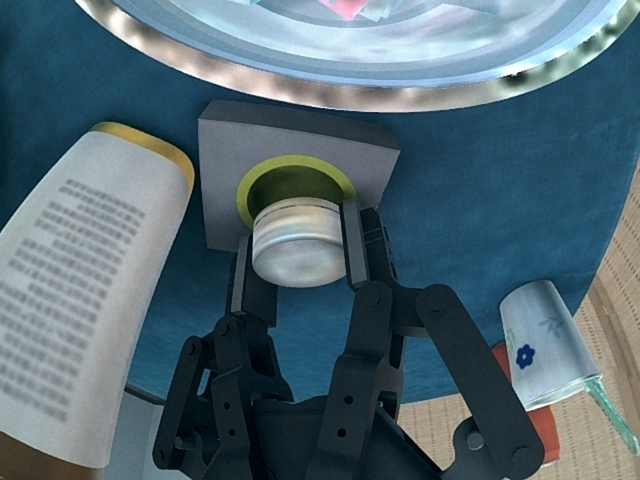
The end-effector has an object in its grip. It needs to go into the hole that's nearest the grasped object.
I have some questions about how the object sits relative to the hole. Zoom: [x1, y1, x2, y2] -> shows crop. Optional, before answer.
[210, 90, 430, 310]
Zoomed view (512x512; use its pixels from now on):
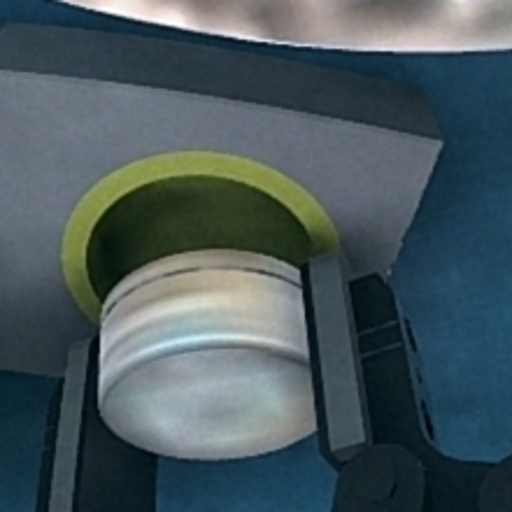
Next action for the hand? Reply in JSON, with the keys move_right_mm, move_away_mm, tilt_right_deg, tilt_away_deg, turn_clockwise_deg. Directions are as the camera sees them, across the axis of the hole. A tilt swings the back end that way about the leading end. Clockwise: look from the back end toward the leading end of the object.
{"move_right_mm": -3.1, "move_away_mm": -7.6, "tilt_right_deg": -6, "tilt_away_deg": -10, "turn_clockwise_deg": 0}
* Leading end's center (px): x=214, y=321
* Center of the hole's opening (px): x=200, y=272
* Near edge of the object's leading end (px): x=224, y=248
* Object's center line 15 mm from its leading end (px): x=217, y=394
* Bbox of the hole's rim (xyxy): [85, 175, 317, 351]
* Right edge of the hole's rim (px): x=316, y=283
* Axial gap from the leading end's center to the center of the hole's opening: 5 mm
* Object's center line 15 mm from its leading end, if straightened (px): x=209, y=385
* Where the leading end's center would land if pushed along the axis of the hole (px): x=215, y=304
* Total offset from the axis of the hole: 8 mm
